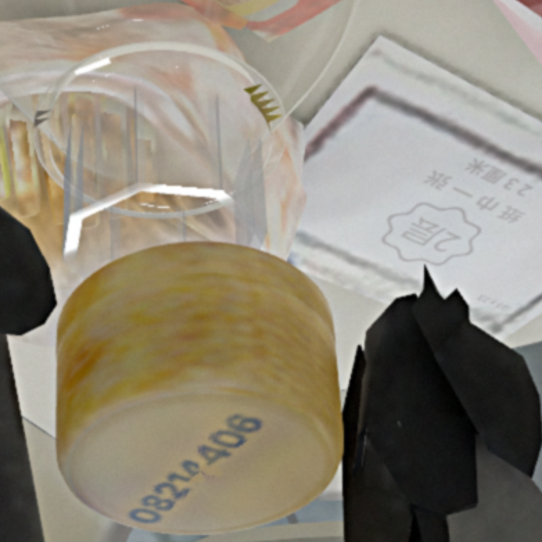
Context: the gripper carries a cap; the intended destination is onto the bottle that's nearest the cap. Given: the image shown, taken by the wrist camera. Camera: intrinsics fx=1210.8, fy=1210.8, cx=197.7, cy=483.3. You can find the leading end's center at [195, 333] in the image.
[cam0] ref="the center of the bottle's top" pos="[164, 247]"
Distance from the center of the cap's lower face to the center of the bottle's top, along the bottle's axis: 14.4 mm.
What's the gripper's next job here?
Tilt the cap's tail end 7° further from the camera, pivoting on its leading end. Move the cap 3 mm to the left and 5 mm further from the camera. Then slide it straight on.
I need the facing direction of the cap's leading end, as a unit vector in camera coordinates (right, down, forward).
[-0.03, -0.85, 0.52]
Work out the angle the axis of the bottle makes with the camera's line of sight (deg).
54
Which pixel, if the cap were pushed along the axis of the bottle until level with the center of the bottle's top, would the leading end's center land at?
[192, 222]
